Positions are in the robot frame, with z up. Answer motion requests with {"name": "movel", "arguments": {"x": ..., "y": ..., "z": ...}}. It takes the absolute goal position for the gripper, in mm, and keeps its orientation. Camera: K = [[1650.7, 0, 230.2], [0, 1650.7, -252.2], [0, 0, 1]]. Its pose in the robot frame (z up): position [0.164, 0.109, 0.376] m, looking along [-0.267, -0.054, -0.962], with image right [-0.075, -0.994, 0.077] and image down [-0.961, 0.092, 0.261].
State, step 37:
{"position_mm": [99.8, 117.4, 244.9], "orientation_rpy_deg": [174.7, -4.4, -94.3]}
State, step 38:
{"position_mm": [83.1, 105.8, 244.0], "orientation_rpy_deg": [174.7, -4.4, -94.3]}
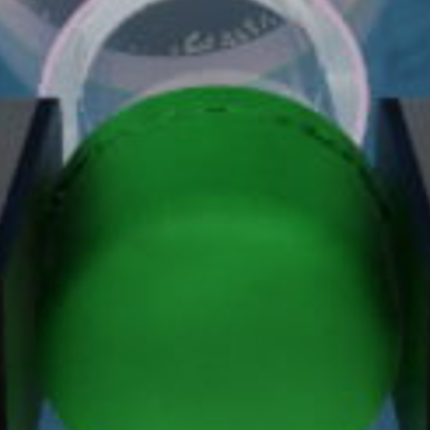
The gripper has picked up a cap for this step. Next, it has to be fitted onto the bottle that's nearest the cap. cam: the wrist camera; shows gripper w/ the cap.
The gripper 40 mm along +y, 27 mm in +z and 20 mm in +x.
{"name": "movel", "arguments": {"x": 103.1, "y": 145.8, "z": 271.0}}

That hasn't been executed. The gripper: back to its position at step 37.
{"name": "movel", "arguments": {"x": 99.8, "y": 117.4, "z": 244.9}}

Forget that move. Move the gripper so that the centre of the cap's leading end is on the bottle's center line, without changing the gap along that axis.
{"name": "movel", "arguments": {"x": 85.6, "y": 105.6, "z": 244.0}}
